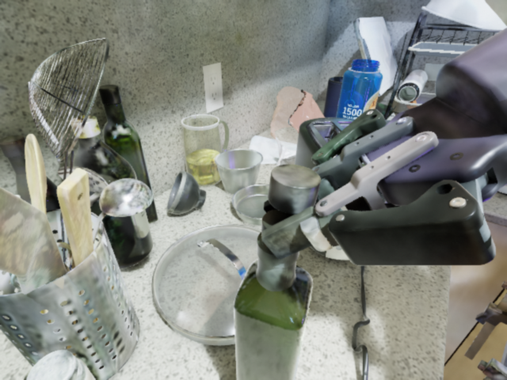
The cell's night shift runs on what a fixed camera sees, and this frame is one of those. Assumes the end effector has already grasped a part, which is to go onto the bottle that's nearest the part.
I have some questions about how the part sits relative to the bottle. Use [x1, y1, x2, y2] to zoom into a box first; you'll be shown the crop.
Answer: [250, 150, 350, 250]
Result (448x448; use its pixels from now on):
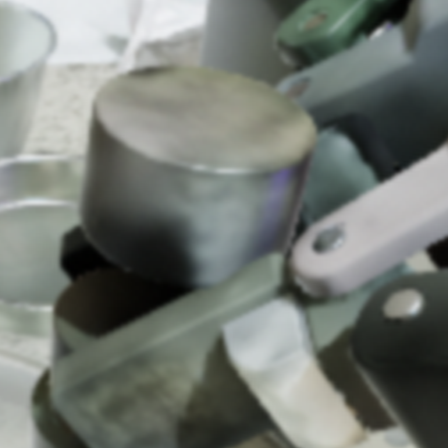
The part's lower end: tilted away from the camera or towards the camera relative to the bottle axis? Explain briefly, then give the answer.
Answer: If it were straight, the part would be seen about 55° from end-on
It's seen about 58° from end-on
Its back end leans 58 - 55 = 3° away from the camera, so its lower end points towards the camera
=> towards
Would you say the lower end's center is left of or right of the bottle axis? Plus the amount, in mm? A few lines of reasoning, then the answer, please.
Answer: Lower end at [181, 230], bottle at [135, 315]
Gap along the axis ≈ 15.2 mm
Pushed straight on, it lands at [173, 312]
Its miss has a component of 37.6 px right
Scale that way ≈ 6.8 px/mm
Offset = 37.6 / 6.8 = 5.5 mm
=> 5.5 mm right
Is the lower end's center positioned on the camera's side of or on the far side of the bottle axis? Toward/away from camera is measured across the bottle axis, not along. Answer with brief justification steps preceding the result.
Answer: Lower end at [181, 230], bottle at [135, 315]
Gap along the axis ≈ 15.2 mm
Pushed straight on, it lands at [173, 312]
Its miss has a component of 6.6 px away from the camera
Scale that way ≈ 4.25 px/mm
Offset = 6.6 / 4.25 = 1.6 mm
=> far side
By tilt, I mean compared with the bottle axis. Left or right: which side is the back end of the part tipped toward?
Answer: Right
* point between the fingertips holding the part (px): [91, 359]
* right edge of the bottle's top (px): [220, 324]
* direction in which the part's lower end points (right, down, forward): [-0.10, 0.85, 0.51]
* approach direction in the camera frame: [-0.01, 0.83, 0.55]
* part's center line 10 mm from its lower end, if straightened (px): [188, 171]
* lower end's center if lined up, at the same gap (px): [142, 232]
